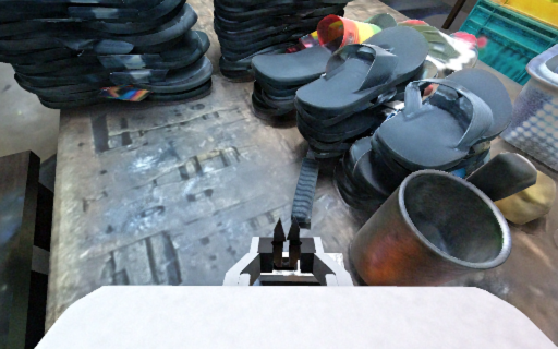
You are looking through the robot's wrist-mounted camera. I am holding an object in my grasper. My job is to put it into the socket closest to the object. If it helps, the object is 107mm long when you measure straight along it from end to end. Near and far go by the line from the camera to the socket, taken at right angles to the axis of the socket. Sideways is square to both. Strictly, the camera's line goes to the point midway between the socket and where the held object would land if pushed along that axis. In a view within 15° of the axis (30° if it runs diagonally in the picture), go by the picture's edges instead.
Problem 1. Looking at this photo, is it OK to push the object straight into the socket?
No. Tilt the object's upper end 4° right and 2° to the far side, pivoting on its lower end. Move the object 2.2 mm to the far side. Then guide it straight in.

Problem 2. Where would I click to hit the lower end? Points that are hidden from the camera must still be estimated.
(285,265)

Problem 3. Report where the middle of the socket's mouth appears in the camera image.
(285,263)

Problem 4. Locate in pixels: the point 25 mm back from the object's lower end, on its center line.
(285,257)

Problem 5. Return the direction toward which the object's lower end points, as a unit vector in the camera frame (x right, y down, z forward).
[0.01, 0.58, 0.82]

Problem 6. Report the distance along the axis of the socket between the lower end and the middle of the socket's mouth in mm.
Hard to tell from this far: about 0 to 23 mm. A closer look would help.

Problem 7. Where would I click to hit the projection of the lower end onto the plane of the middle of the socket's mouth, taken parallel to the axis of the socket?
(284,266)
